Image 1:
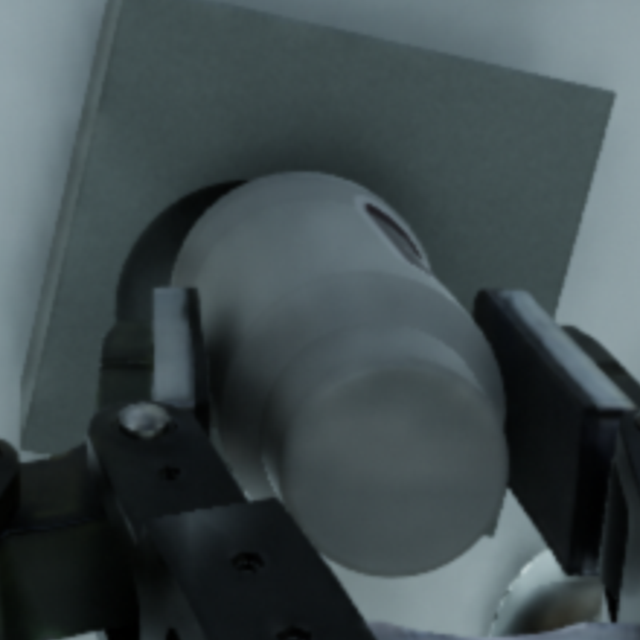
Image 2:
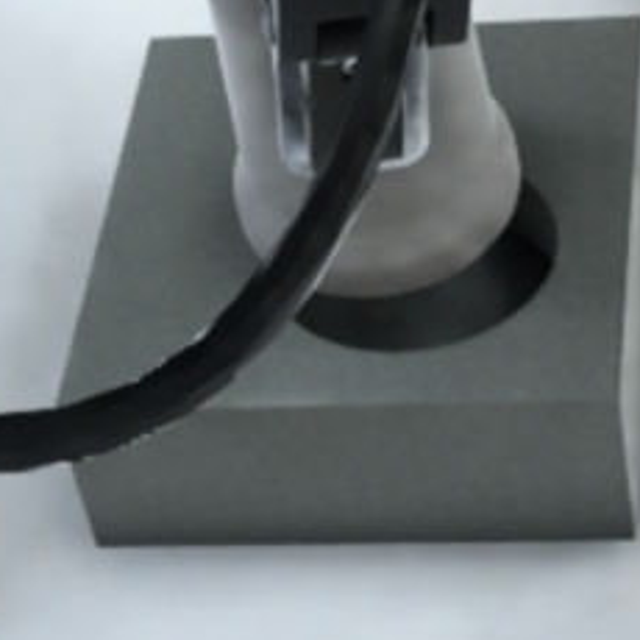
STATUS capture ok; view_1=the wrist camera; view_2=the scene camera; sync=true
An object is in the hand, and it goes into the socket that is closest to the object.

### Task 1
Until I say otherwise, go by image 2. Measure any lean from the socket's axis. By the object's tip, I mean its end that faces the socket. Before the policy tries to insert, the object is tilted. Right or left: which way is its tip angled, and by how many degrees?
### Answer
Right, 2 degrees
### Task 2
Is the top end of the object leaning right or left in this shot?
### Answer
Left.
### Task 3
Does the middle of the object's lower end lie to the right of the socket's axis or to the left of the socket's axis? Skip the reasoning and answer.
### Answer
left
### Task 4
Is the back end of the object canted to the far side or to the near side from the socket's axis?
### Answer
near side
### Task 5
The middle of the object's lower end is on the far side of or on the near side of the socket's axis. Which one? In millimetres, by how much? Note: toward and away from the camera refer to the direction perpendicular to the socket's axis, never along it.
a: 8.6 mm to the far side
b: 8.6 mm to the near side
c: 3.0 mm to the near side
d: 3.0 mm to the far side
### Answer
a
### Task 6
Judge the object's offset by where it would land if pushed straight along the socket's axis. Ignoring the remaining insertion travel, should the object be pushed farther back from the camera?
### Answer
No.
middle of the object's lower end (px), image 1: [296, 296]
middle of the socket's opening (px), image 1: [242, 306]
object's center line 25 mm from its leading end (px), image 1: [320, 341]
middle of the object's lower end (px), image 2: [380, 194]
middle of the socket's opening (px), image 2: [411, 248]
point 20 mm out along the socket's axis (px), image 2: [394, 155]
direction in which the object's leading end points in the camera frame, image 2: [0.16, 0.62, 0.76]
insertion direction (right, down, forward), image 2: [0.14, 0.70, 0.70]
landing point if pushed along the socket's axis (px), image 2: [384, 218]
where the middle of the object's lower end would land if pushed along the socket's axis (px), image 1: [289, 287]
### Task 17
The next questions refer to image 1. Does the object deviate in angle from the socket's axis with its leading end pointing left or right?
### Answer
right
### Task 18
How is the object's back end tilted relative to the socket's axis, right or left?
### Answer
left
